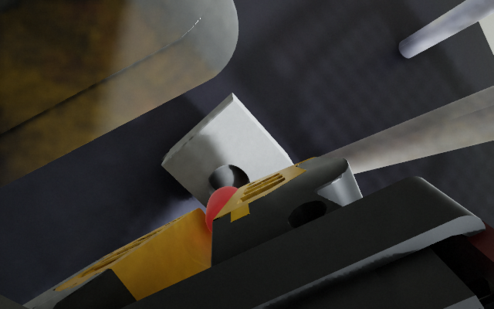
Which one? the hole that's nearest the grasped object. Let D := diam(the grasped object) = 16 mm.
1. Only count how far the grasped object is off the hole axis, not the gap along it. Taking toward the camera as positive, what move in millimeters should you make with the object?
4.5 mm
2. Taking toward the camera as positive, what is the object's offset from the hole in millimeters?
-4.5 mm
